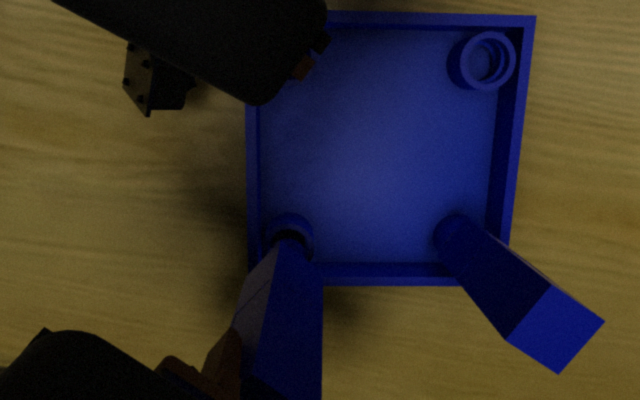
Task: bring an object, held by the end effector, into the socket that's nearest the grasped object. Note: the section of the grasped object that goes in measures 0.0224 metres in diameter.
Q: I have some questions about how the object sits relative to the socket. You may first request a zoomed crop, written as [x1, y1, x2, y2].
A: [200, 190, 350, 340]
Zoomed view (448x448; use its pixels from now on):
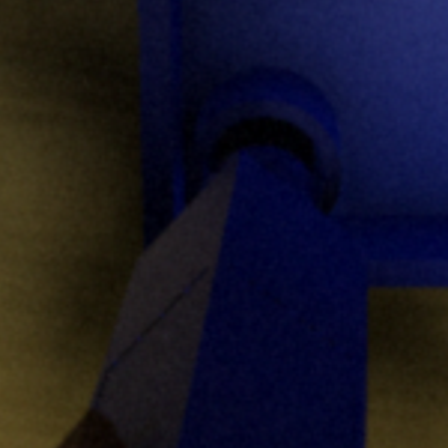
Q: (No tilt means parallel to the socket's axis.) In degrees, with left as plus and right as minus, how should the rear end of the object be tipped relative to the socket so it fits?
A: -2°
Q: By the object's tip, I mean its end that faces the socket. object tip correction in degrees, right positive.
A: -2
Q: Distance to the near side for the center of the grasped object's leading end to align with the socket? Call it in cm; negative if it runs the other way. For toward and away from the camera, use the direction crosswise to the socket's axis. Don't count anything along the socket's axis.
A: -0.02
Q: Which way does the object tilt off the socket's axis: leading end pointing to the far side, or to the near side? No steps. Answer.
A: Near side
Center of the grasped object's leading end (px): (263, 190)
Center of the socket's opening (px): (263, 174)
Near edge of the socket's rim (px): (268, 116)
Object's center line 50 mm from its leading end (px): (238, 334)
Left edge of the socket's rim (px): (202, 170)
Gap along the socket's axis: 1.00 cm
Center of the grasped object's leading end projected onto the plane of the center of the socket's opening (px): (264, 173)
